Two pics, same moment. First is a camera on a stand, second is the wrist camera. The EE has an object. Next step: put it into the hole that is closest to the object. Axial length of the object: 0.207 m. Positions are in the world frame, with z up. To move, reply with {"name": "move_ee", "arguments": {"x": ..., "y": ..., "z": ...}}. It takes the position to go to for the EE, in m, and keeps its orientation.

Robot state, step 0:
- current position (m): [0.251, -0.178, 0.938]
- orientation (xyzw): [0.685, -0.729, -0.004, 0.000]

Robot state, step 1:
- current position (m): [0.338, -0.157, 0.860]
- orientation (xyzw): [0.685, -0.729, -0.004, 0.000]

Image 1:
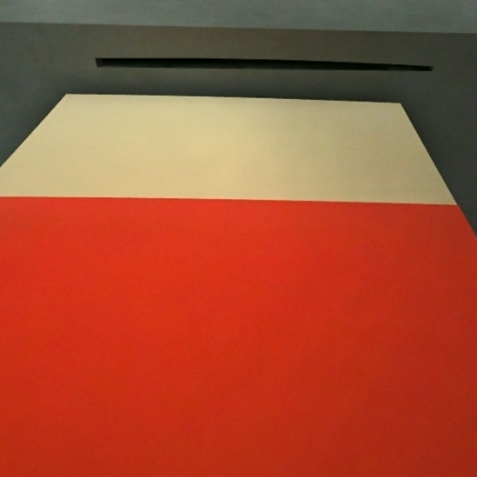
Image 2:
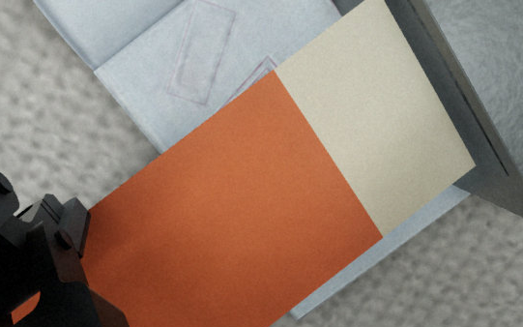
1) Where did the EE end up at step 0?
[0.251, -0.178, 0.938]
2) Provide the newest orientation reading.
[0.685, -0.729, -0.004, 0.000]
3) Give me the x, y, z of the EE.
[0.338, -0.157, 0.860]
